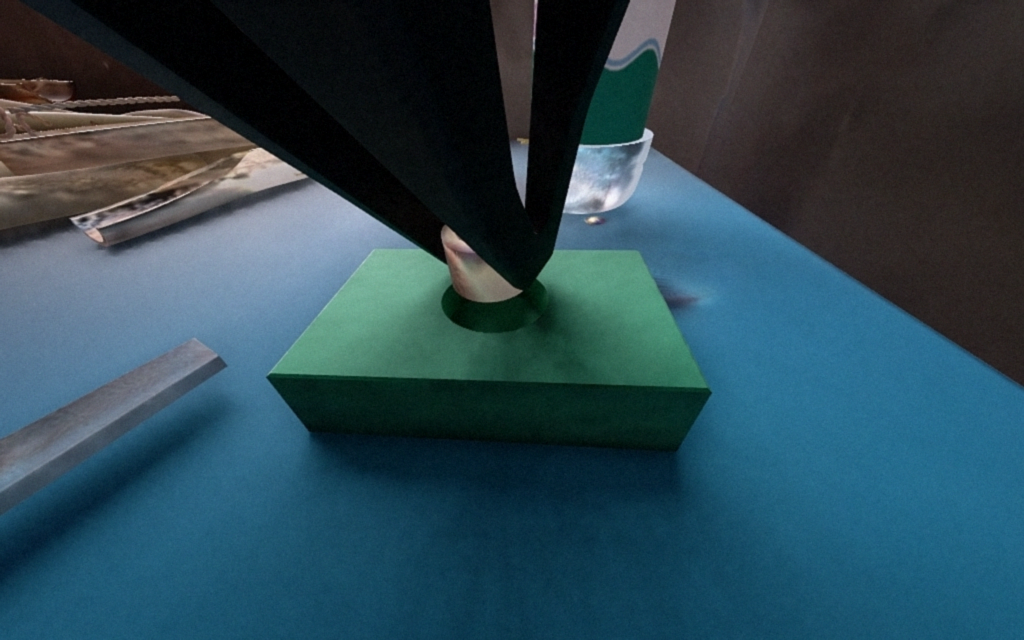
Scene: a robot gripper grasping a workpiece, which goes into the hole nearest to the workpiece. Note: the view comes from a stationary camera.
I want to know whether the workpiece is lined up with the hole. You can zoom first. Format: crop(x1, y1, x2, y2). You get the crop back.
crop(400, 190, 620, 410)
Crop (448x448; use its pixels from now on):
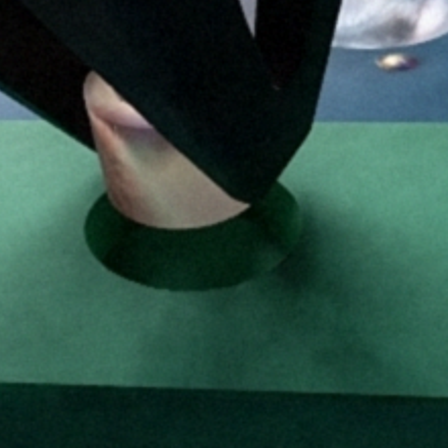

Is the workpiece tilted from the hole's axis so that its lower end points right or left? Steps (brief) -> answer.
Lower end at [187, 176]
10 mm back along its center line: [176, 110]
If it were straight, that would be at [181, 107]
The difference has a component of 5.1 px left
At about 8.09 px/mm, that's 5.1 / 8.09 = 0.6 mm
Its top leans asin(0.6 / 10) = 3° that way, so its lower end points right
Answer: right

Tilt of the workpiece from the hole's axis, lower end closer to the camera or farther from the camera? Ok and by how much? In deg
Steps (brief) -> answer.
Lower end at [187, 176]
10 mm back along its center line: [176, 110]
If it were straight, that would be at [181, 107]
The difference has a component of 2.4 px closer to the camera
At about 3.63 px/mm, that's 2.4 / 3.63 = 0.7 mm
Its top leans asin(0.7 / 10) = 4° that way, so its lower end points farther from the camera
Answer: farther, 4°

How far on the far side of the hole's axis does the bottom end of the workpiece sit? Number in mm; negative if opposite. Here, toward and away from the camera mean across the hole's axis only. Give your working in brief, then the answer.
Lower end at [187, 176], hole at [195, 217]
Gap along the axis ≈ 1.1 mm
Pushed straight in, it lands at [187, 183]
Its miss has a component of 35.0 px farther from the camera
Scale that way ≈ 4.29 px/mm
Offset = 35.0 / 4.29 = 8.2 mm
Answer: 8.2
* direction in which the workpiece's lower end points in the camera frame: [0.08, 0.72, 0.69]
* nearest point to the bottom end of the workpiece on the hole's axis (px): [194, 210]
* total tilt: 5°
